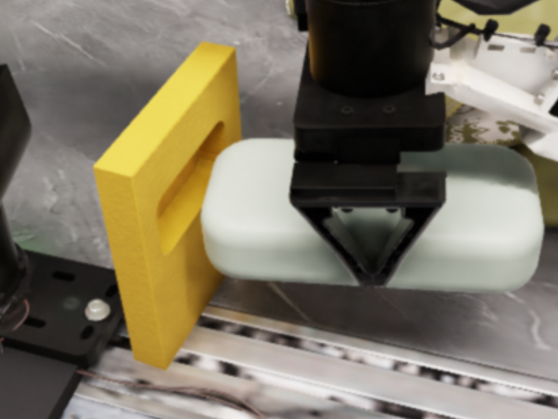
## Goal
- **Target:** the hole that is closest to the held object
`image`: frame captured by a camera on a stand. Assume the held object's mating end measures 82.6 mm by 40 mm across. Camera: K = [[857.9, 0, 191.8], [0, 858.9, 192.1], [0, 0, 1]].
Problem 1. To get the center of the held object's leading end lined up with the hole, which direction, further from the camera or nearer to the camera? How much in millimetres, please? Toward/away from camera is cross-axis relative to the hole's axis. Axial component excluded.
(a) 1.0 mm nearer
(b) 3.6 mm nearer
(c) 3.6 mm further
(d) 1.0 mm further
b
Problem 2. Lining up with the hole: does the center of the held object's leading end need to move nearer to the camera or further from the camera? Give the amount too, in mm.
3.6 mm nearer
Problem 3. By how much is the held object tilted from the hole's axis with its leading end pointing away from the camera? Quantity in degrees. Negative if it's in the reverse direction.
-10
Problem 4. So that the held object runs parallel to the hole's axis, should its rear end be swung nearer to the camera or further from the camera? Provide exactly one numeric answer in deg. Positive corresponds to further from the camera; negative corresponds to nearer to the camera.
-10
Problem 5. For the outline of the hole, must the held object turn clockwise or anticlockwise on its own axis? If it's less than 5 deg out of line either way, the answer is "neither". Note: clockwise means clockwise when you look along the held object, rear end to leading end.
neither
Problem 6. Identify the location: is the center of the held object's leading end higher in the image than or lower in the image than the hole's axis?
lower
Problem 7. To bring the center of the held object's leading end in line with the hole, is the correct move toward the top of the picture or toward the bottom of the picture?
up
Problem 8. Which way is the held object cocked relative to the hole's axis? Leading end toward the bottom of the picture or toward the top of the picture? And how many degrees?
12 deg down
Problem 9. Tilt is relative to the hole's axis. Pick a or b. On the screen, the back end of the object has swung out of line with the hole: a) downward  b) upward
b
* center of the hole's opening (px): (194, 186)
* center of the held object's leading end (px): (209, 204)
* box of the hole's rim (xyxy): [154, 114, 228, 262]
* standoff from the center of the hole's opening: 10.0 mm
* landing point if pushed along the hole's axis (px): (193, 200)
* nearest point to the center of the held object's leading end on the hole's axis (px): (210, 190)
